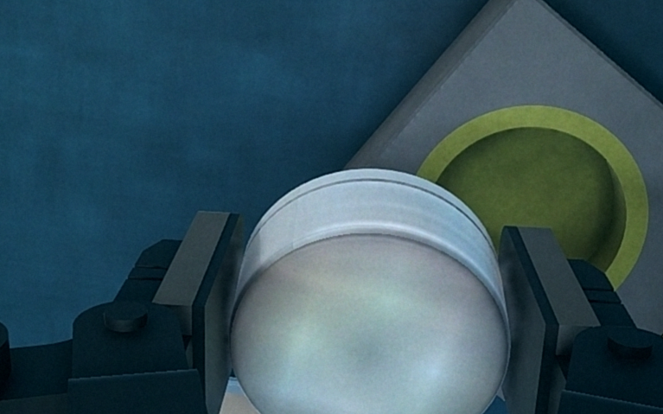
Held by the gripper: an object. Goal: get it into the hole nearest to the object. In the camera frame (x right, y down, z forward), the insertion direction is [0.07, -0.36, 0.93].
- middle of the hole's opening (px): (524, 222)
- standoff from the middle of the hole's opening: 53.6 mm
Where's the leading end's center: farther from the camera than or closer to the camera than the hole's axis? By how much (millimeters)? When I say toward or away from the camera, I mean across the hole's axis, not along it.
closer, 16.7 mm
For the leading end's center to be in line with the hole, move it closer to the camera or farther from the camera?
farther
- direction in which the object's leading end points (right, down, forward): [0.07, -0.48, 0.87]
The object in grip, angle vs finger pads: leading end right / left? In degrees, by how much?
right, 0.4°
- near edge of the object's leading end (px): (339, 170)
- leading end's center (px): (369, 284)
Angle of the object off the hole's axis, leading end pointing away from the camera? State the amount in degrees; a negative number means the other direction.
-7.6
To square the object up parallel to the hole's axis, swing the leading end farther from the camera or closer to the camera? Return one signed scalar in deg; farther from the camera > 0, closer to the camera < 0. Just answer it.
7.6
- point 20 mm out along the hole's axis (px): (539, 260)
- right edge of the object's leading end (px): (498, 261)
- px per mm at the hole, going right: 4.9
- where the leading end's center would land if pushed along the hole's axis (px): (370, 177)
